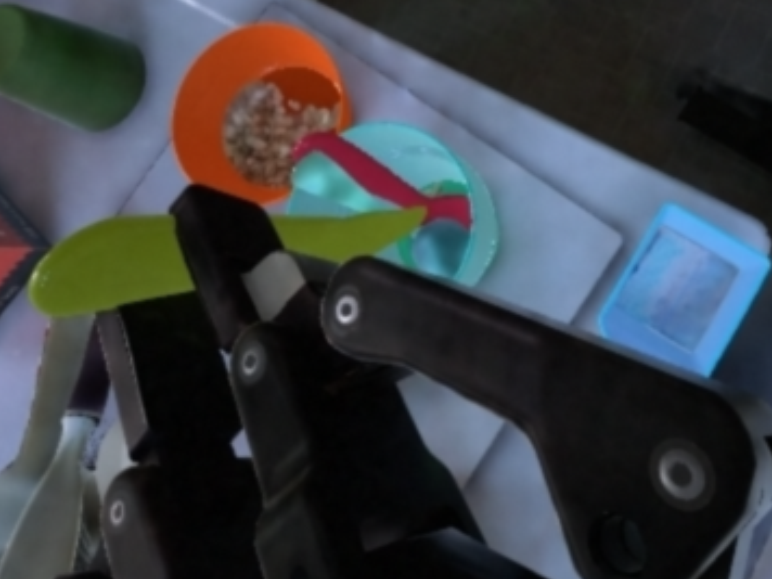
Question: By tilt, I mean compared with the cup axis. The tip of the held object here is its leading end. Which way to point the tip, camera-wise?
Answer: Away from the camera.

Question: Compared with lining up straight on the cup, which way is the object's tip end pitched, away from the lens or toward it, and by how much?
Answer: Toward the lens, 4°

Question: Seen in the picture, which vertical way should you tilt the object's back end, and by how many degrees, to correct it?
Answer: Up, 6°

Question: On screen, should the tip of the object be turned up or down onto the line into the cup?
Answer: down

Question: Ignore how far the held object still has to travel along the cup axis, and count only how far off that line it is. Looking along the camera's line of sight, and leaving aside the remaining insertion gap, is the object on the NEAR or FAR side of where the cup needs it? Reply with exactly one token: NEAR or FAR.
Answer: NEAR
